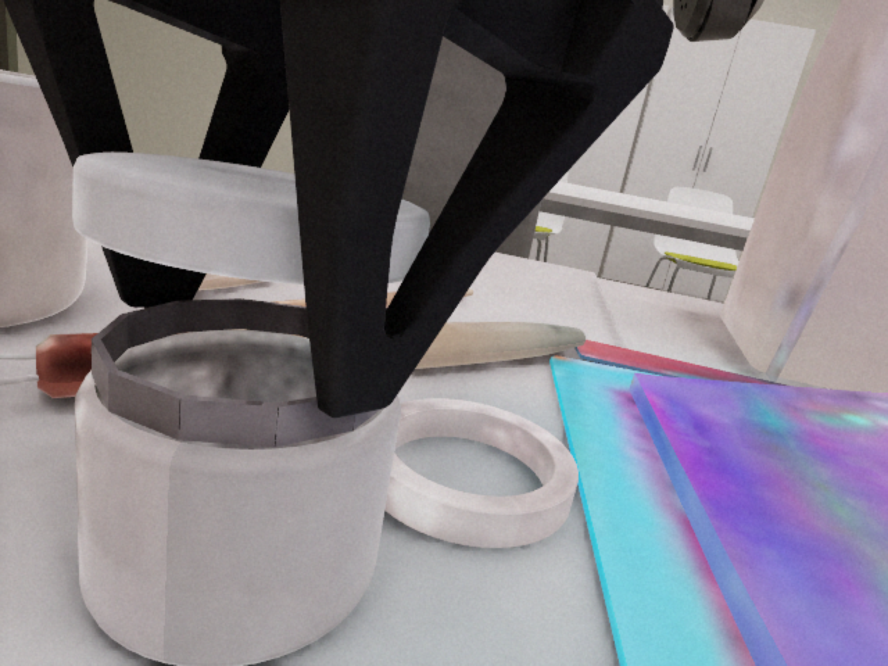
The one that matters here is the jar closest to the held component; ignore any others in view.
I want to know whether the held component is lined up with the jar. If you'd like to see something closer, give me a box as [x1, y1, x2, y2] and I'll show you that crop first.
[0, 20, 510, 530]
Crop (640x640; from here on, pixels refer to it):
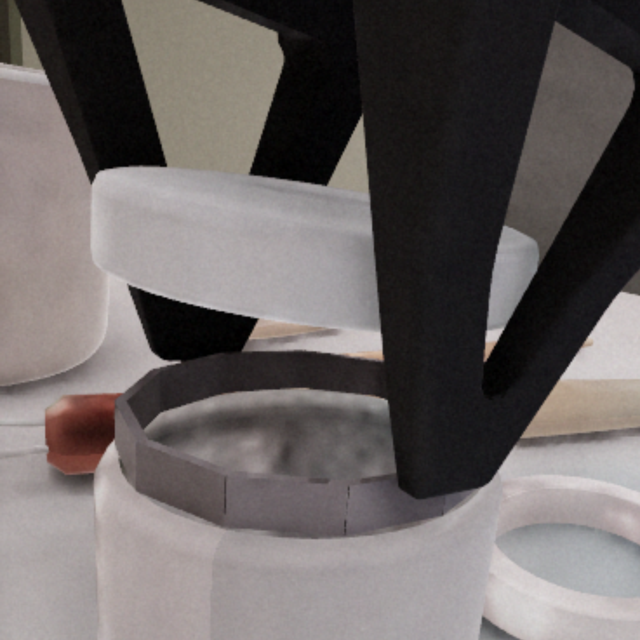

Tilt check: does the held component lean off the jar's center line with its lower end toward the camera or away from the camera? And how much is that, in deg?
1 degree toward

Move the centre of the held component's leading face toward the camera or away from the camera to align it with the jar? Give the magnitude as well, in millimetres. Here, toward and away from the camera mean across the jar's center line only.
3.8 mm toward

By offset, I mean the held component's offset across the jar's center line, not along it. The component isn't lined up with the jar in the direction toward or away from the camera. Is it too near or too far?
Too far

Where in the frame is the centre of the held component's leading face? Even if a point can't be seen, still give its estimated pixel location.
(330, 276)

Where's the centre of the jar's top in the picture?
(321, 403)

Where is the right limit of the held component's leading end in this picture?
(524, 302)

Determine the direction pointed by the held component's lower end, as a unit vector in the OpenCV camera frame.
[-0.18, 0.94, 0.29]

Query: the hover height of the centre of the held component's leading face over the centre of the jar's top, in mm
19.1

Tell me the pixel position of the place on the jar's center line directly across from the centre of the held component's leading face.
(330, 282)

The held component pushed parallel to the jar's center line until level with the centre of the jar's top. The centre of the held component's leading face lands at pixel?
(321, 395)
